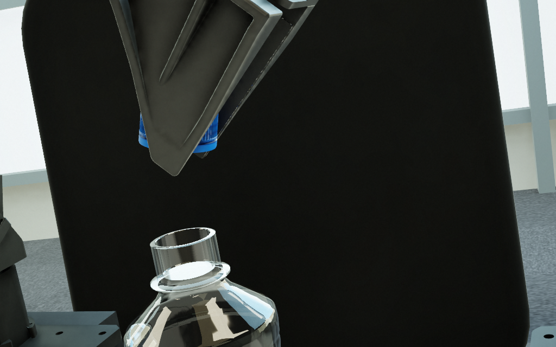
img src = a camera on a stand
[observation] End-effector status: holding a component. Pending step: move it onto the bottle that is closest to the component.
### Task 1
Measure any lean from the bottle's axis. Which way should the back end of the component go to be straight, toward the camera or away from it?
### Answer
Away from the camera, by 5°.

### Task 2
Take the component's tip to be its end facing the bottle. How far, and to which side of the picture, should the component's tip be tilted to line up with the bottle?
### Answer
14° to the right

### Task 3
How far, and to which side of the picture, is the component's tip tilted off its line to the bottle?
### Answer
14° to the left

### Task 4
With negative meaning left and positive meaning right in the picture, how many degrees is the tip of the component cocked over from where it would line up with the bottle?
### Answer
-14°

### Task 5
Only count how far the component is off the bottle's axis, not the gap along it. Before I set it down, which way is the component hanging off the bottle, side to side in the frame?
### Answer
Right

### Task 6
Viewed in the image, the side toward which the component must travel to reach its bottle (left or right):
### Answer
Left

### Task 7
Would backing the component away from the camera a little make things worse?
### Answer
Yes

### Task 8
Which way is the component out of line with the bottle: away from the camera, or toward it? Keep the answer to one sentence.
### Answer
It is out of line away from the camera.

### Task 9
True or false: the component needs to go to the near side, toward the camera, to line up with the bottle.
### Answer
True
